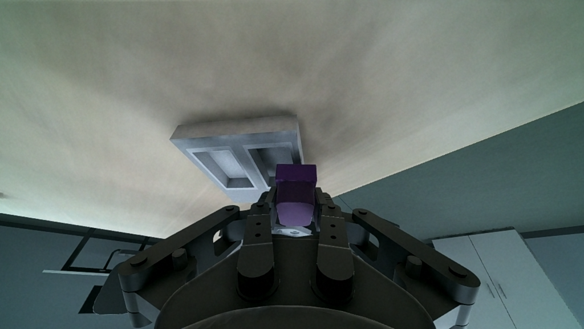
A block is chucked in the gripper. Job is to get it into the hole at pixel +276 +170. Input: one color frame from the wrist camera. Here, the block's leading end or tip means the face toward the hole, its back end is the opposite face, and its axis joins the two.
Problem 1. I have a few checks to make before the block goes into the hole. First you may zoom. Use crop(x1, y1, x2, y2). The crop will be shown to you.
crop(210, 100, 350, 240)
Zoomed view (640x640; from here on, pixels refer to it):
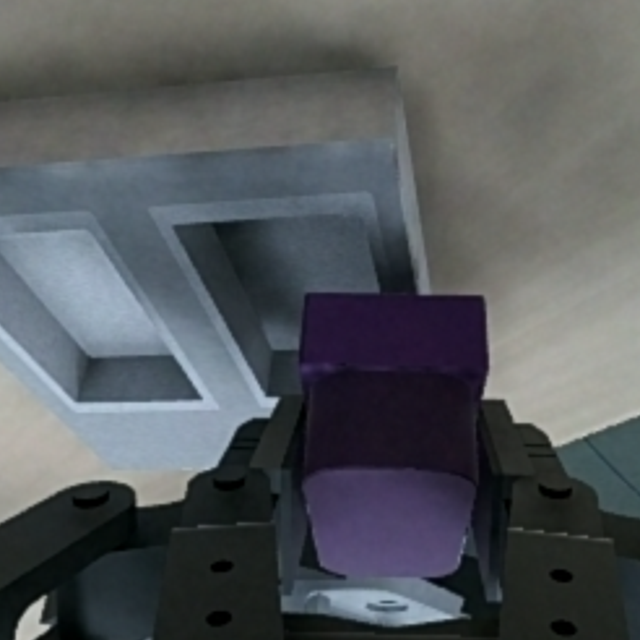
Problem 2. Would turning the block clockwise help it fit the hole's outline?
No.
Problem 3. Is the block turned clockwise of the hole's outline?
Yes.
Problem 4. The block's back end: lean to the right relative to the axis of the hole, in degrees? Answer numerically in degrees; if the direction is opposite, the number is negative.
1
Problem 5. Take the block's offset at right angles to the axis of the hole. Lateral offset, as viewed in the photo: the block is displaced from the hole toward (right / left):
Right
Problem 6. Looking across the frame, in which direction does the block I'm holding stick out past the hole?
To the right.
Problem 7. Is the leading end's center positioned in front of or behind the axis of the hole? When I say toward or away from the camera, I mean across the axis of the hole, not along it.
behind
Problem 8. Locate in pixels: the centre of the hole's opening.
(304, 322)
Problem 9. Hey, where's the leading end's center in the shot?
(392, 378)
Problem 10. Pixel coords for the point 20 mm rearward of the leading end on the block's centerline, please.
(390, 470)
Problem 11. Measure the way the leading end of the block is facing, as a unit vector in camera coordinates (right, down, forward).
[0.03, -0.82, 0.57]
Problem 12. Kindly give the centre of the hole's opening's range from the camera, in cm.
16.2 cm
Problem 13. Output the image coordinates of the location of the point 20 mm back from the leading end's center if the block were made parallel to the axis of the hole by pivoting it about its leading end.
(388, 470)
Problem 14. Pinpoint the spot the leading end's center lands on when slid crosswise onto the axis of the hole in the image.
(300, 356)
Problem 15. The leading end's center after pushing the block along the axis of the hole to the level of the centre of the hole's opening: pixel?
(393, 345)
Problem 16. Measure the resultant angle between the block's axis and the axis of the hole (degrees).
1
